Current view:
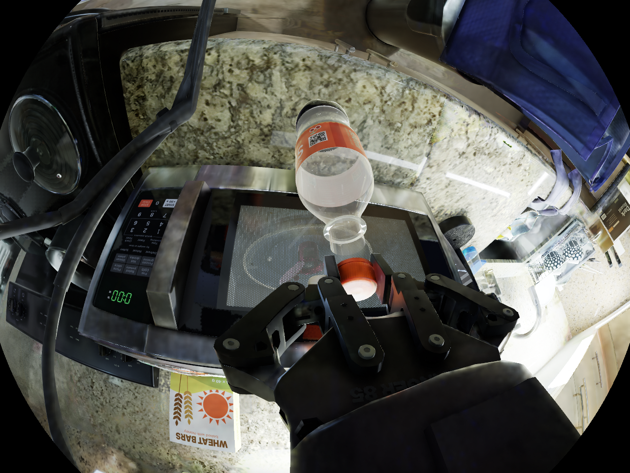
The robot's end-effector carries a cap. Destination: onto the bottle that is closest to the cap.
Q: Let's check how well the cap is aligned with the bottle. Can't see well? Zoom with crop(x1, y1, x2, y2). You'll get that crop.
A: crop(290, 220, 410, 340)
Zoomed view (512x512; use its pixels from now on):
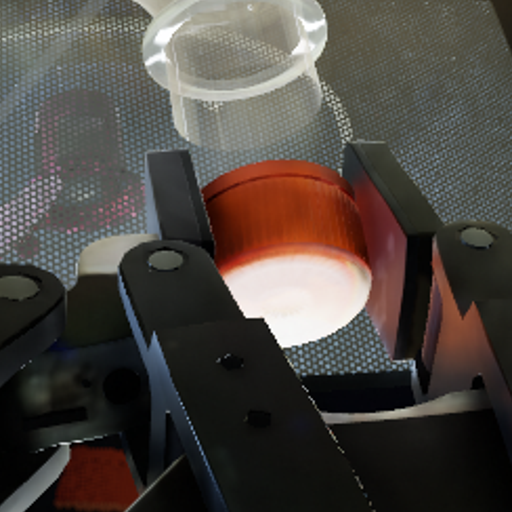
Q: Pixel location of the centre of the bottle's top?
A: (236, 48)
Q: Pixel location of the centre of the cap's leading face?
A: (270, 219)
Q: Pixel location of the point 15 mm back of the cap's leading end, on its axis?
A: (282, 293)
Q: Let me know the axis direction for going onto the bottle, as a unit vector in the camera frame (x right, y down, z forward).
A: [-0.08, -0.80, 0.60]
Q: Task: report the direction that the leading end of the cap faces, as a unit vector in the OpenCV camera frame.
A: [-0.01, -0.67, 0.74]
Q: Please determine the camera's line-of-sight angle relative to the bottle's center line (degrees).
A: 53.3°
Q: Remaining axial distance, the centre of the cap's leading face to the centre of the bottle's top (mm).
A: 29 mm
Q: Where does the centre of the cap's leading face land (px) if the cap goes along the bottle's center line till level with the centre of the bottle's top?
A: (244, 77)
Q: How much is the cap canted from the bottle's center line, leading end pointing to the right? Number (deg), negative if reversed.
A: 0.8
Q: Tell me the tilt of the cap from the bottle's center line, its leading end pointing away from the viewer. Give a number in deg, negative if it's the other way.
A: 11.7
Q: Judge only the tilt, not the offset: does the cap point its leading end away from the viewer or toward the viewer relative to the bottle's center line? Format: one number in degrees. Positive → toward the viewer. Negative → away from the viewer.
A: -11.7
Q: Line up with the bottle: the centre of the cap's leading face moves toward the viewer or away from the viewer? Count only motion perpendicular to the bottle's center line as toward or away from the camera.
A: toward
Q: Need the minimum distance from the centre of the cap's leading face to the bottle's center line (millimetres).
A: 9 mm
